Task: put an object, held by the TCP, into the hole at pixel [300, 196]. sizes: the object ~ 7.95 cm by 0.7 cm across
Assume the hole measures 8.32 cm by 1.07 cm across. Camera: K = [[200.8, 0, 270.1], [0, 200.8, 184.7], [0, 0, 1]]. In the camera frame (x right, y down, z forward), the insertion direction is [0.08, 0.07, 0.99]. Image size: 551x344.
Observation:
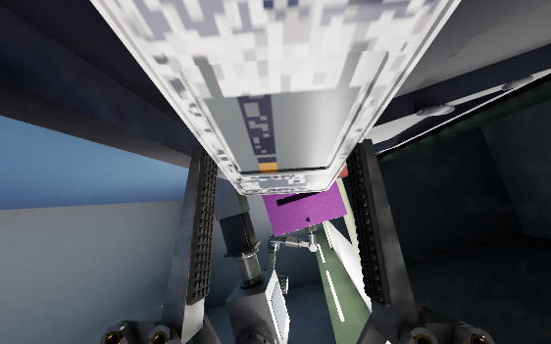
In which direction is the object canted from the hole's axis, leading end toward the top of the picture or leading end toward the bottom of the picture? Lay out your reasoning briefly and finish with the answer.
Leading end at (283, 190)
50 mm back along its center line: (283, 169)
If it were straight, that would be at (282, 187)
The difference has a component of 18.3 px toward the top of the picture
At about 1.46 px/mm, that's 18.3 / 1.46 = 12.5 mm
Its rear end leans asin(12.5 / 50) = 14° that way, so its leading end points toward the bottom of the picture
Answer: down
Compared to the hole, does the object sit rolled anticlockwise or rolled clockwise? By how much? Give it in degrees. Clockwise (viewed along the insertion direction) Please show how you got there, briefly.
Across its leading end, its midline runs from (244, 192) to (322, 188)
Matched to the hole, that would run from (246, 201) to (320, 178)
So it's rolled about 14° clockwise
Answer: 14° clockwise
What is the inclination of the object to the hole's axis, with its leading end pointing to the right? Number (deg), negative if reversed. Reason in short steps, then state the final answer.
Leading end at (283, 190)
50 mm back along its center line: (283, 169)
If it were straight, that would be at (282, 187)
The difference has a component of 0.9 px to the right
At about 1.47 px/mm, that's 0.9 / 1.47 = 0.6 mm
Its rear end leans asin(0.6 / 50) = 1° that way, so its leading end points to the left
Answer: -1
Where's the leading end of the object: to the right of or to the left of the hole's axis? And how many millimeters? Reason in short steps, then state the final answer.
Leading end at (283, 190), hole at (300, 196)
Gap along the axis ≈ 157.6 mm
Pushed straight in, it lands at (285, 194)
Its miss has a component of 15.1 px to the left
Scale that way ≈ 0.59 px/mm
Offset = 15.1 / 0.59 = 25.6 mm
Answer: 25.6 mm left
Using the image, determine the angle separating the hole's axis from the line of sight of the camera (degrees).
4
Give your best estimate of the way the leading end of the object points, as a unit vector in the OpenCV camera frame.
[0.07, 0.31, 0.95]
